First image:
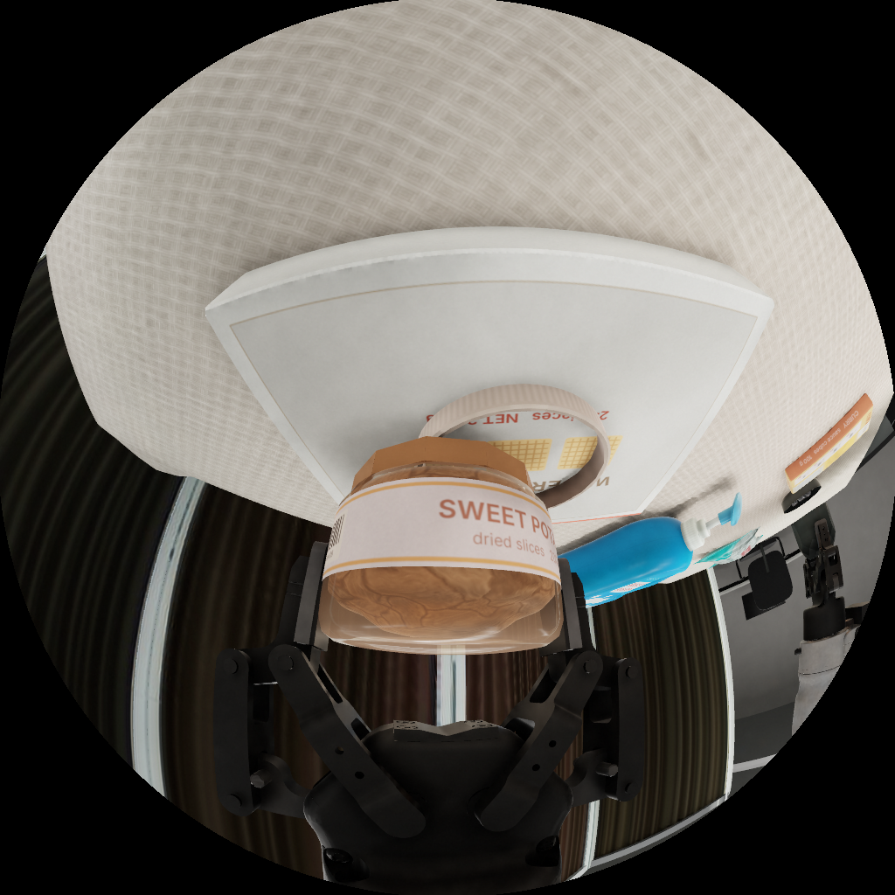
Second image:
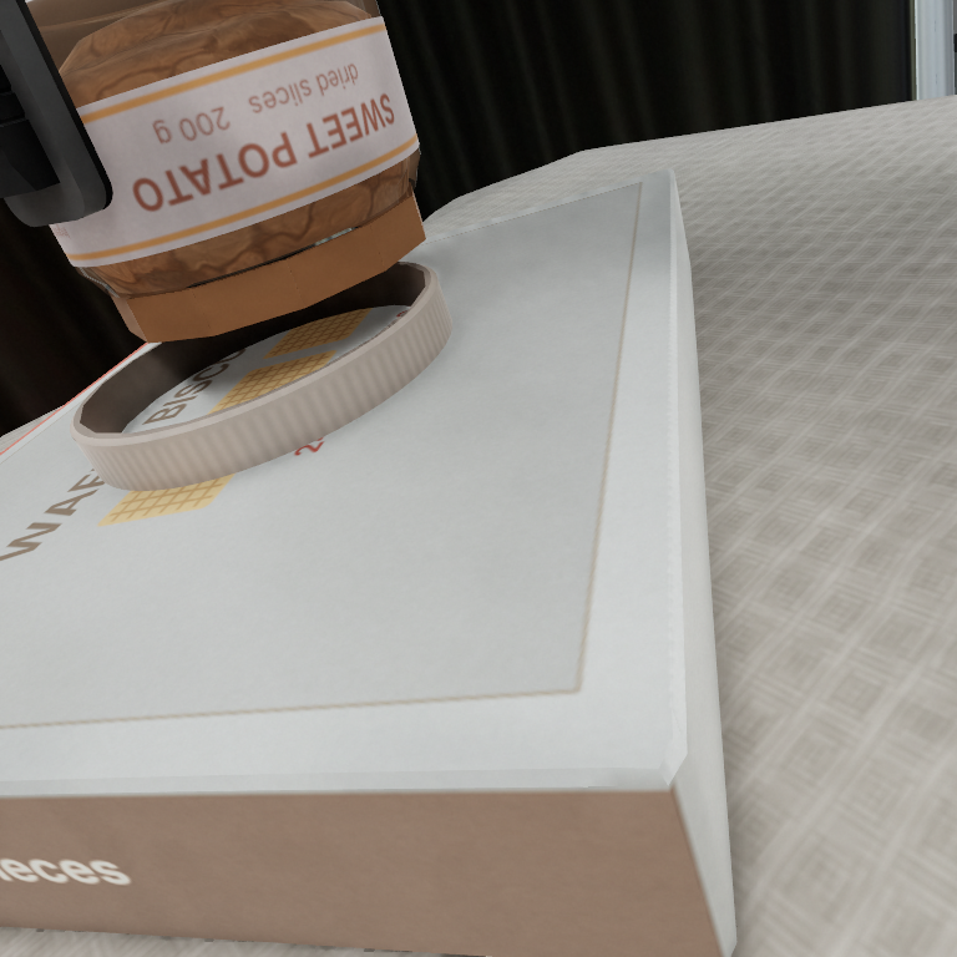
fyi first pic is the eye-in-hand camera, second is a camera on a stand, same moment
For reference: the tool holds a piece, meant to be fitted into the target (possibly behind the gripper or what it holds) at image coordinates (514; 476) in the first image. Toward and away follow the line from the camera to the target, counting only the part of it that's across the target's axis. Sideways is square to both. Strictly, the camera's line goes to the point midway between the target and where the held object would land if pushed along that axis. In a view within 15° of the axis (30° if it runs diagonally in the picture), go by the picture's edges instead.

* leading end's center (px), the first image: [443, 496]
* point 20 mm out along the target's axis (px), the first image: [520, 520]
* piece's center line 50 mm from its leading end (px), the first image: [441, 615]
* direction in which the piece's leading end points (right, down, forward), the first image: [0.01, -0.76, 0.65]
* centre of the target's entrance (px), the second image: [256, 337]
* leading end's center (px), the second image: [281, 274]
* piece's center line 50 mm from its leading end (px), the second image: [188, 49]
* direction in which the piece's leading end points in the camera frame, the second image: [0.26, 0.82, 0.51]
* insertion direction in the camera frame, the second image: [0.30, 0.82, 0.49]
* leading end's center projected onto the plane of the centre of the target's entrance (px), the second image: [290, 293]
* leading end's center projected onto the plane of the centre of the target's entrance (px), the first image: [443, 486]

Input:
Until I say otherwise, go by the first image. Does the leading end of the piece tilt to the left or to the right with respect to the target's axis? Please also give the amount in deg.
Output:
0 degrees

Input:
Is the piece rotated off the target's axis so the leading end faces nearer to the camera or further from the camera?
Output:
further

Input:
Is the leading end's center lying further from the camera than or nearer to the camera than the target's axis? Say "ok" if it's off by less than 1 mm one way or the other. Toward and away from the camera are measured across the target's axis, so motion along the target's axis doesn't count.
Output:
further

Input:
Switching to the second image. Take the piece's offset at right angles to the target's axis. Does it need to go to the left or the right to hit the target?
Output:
left

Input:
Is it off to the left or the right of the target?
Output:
right

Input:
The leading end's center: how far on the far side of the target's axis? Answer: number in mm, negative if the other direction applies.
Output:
28.5

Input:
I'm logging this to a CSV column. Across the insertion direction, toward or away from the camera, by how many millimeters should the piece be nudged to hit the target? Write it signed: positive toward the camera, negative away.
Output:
28.5
